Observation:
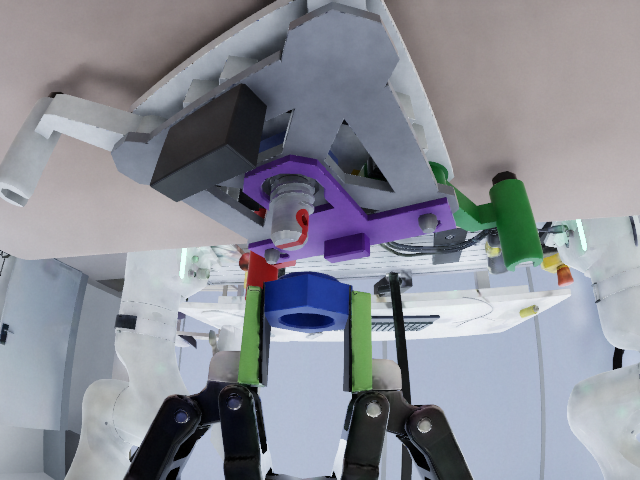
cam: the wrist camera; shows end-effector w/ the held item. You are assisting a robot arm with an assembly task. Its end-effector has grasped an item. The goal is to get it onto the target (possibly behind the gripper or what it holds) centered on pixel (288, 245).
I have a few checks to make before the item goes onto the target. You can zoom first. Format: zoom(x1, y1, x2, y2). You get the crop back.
zoom(240, 230, 380, 370)
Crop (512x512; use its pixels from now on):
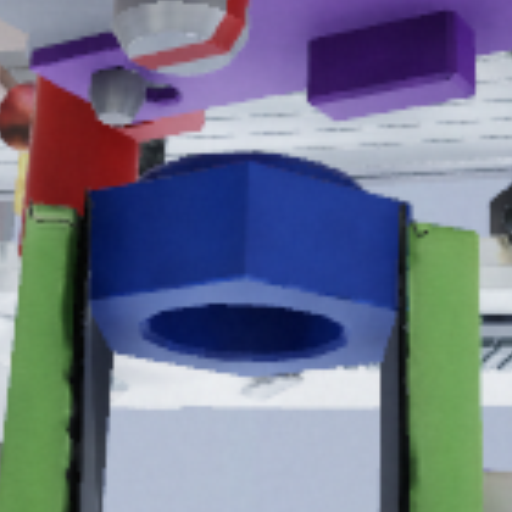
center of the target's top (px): (178, 55)
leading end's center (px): (249, 198)
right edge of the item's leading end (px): (373, 203)
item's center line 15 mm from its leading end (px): (245, 326)
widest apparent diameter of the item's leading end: 250 px
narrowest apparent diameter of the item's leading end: 94 px
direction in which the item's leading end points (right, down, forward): [0.02, -0.87, 0.50]
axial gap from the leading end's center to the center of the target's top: 16 mm
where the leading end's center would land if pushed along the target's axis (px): (255, 67)
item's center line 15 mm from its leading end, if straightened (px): (244, 329)

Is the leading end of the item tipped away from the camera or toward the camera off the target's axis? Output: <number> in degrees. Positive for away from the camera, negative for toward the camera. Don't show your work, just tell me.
5

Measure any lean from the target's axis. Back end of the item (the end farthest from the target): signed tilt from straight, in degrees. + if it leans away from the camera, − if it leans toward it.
-5°

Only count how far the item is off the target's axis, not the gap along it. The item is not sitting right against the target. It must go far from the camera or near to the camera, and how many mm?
Near to the camera, by 2 mm.

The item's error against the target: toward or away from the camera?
Away
